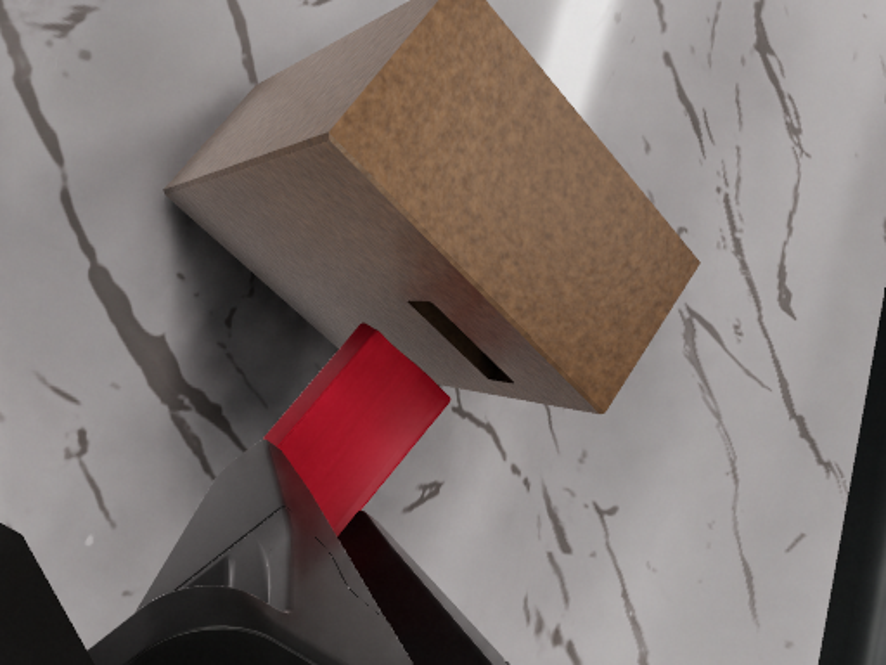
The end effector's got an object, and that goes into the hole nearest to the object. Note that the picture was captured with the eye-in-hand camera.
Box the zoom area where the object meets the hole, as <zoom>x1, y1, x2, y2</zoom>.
<zoom>260, 220, 550, 510</zoom>
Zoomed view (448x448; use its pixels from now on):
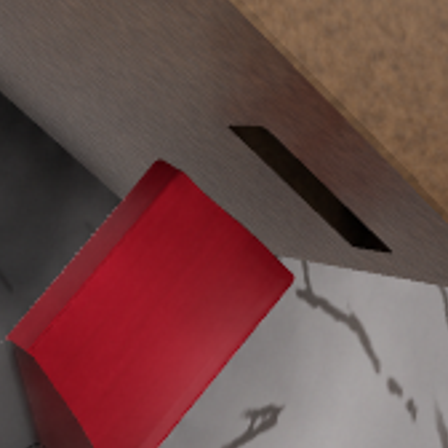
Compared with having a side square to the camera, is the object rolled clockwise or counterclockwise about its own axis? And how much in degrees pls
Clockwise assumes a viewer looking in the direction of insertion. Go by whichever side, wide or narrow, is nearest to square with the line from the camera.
29 deg clockwise
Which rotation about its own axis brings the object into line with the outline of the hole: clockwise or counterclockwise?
counterclockwise
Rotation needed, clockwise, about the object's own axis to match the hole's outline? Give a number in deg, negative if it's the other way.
-4
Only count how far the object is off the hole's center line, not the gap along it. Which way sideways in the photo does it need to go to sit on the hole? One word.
right
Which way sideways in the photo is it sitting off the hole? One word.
left
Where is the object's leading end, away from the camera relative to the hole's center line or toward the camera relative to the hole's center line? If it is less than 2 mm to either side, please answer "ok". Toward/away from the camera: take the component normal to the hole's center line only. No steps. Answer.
away
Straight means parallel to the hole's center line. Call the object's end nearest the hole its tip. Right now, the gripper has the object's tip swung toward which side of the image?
Right
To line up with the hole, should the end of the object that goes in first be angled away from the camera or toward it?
away
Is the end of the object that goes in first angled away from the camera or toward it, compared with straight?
toward
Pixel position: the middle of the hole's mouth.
(310, 189)
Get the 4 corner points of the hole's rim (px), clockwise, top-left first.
(225, 124), (264, 126), (395, 254), (352, 247)
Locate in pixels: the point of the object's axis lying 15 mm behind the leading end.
(141, 323)
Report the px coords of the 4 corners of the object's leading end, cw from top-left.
(158, 154), (182, 168), (300, 277), (273, 260)
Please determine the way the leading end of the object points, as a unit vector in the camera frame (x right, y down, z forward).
[0.63, -0.76, 0.12]
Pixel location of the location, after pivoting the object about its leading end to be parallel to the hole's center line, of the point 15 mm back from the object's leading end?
(149, 327)
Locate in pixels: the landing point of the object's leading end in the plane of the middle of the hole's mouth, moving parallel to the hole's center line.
(263, 170)
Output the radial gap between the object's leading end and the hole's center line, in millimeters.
7.1
